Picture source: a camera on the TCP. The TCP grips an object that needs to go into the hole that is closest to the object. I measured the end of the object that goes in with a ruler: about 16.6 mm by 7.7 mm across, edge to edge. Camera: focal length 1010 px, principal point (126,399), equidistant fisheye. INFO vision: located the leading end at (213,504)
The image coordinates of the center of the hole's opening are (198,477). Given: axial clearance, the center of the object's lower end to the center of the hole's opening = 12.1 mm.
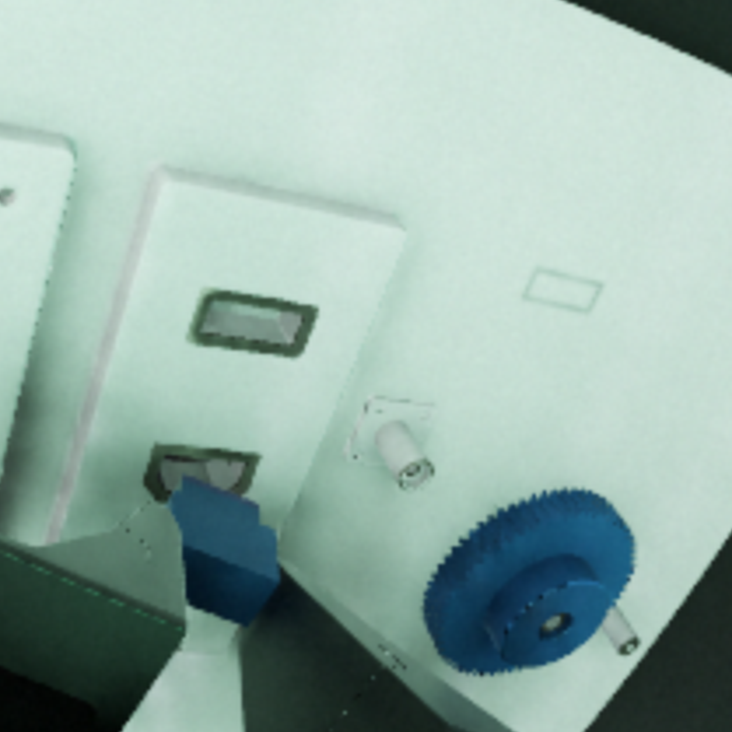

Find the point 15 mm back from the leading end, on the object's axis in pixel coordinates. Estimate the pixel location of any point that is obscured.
(212,547)

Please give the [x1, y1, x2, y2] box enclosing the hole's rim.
[157, 455, 244, 497]

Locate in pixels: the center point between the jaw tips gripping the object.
(217,550)

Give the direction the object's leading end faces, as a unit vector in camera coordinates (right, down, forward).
[0.09, -0.44, 0.89]

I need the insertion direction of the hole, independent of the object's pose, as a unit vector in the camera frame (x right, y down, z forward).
[-0.16, -0.57, 0.81]

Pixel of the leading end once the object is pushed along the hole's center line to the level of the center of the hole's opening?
(199,466)

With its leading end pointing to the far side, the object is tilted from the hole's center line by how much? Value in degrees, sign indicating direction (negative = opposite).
13

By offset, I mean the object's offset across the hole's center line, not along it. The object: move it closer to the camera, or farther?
Farther

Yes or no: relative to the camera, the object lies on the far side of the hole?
No

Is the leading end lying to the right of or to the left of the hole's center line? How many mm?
1.0 mm right

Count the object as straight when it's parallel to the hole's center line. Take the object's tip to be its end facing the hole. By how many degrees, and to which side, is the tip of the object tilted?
11° to the right

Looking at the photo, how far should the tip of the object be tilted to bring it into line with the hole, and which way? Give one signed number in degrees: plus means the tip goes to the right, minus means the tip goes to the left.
-11°

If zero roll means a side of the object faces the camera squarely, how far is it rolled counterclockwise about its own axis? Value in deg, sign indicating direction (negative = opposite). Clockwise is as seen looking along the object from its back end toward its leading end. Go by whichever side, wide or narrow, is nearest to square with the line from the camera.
-24

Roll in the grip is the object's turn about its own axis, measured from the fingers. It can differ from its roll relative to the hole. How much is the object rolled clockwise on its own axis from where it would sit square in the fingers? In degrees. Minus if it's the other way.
-3

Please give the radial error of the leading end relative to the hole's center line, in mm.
3.0
